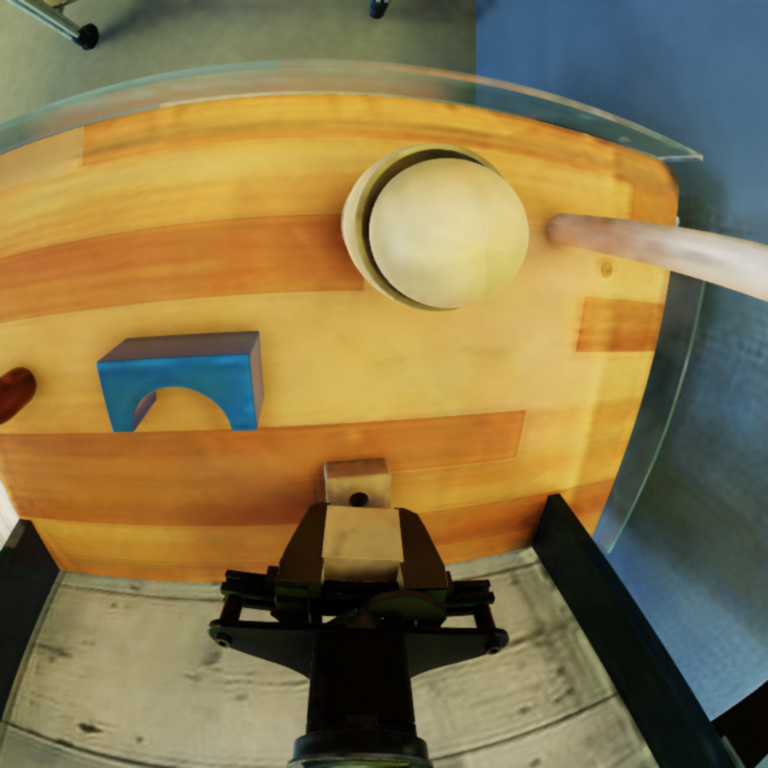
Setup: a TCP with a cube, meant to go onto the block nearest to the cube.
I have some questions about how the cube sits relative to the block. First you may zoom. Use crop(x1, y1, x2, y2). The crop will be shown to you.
crop(290, 450, 450, 610)
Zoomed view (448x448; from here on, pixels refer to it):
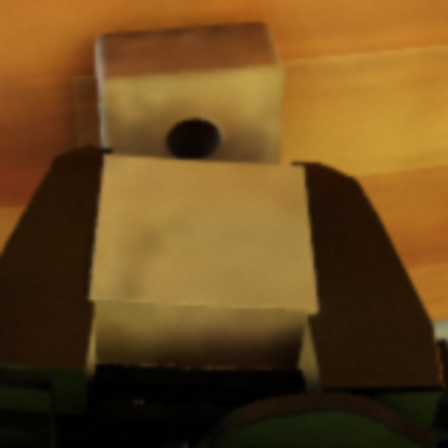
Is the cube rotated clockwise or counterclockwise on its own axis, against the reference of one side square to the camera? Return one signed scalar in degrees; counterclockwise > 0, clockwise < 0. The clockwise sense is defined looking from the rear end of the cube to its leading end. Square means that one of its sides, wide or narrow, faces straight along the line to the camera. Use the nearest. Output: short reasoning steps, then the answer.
Across its leading end, its midline runs from (103, 221) to (292, 231)
Square to the camera, that would run from (103, 225) to (293, 227)
So it's rolled about 3° clockwise
=> -3
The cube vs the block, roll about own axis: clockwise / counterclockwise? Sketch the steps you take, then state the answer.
Across its leading end, its midline runs from (103, 221) to (292, 231)
Matched to the block, that would run from (103, 226) to (293, 226)
So it's rolled about 4° clockwise
=> Clockwise
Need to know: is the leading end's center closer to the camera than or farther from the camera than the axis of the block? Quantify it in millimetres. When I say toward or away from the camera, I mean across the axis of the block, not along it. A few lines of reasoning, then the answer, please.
Leading end at (198, 227), block at (194, 144)
Gap along the axis ≈ 17.1 mm
Pushed straight on, it lands at (184, 156)
Its miss has a component of 10.5 px farther from the camera
Scale that way ≈ 4.43 px/mm
Offset = 10.5 / 4.43 = 2.4 mm
=> Farther, 2.4 mm
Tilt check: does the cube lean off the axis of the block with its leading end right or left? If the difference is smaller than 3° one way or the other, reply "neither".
Right
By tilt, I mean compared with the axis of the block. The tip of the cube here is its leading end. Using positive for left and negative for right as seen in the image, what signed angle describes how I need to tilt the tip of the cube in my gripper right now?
8°
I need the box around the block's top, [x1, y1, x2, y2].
[98, 66, 286, 214]
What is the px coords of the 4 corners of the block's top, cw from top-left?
(98, 81), (286, 66), (281, 197), (109, 214)
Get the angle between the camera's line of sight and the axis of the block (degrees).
41°
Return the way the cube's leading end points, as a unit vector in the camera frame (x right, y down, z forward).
[-0.04, -0.41, 0.91]
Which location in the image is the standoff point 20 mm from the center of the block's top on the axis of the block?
(211, 227)
